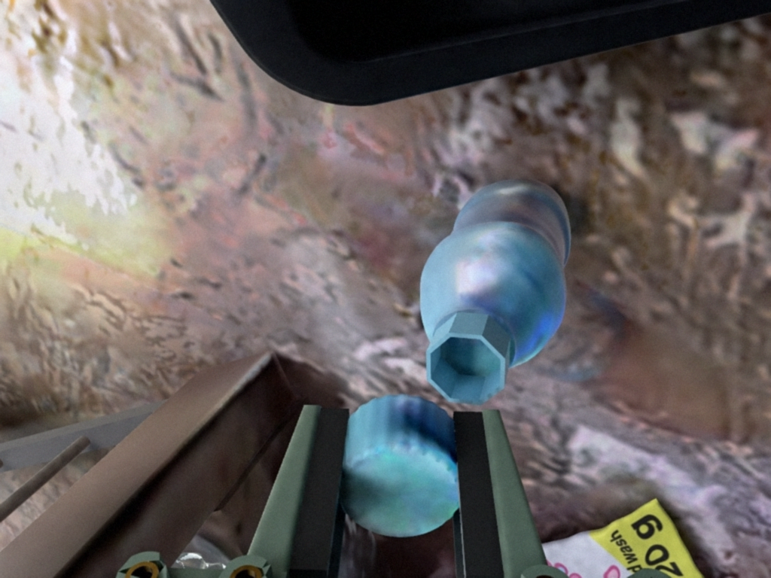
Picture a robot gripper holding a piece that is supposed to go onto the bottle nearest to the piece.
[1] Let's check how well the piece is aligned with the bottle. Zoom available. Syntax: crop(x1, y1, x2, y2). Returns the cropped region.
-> crop(330, 260, 610, 540)
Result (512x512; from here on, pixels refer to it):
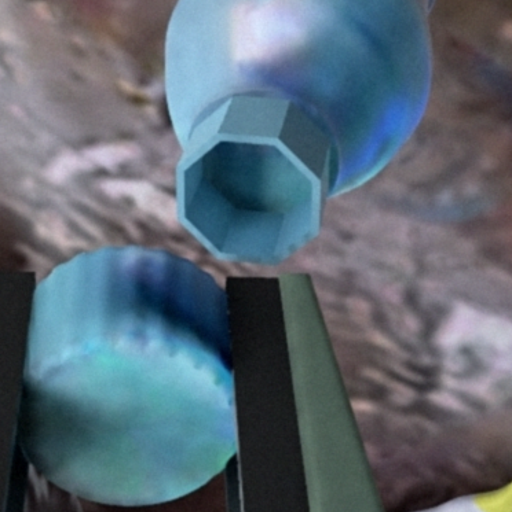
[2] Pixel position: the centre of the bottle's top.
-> (247,200)
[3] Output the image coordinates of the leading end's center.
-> (130,329)
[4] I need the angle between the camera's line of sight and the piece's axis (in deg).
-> 41.7°
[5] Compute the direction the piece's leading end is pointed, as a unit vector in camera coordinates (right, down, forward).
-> [0.04, -0.48, 0.88]
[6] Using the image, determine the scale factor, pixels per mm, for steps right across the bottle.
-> 5.9
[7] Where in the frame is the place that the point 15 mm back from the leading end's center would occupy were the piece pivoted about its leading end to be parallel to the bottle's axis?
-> (102,393)
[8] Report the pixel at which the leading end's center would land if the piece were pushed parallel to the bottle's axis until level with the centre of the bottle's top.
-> (183,207)
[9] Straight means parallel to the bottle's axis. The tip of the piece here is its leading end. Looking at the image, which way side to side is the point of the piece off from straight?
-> Left
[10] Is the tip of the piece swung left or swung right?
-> It's swung left.
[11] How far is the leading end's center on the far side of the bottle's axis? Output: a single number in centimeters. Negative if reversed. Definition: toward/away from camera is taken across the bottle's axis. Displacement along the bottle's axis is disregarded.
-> +0.60
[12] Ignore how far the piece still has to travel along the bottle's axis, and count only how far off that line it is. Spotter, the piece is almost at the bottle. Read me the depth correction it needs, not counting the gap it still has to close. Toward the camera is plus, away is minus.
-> +6.0 mm
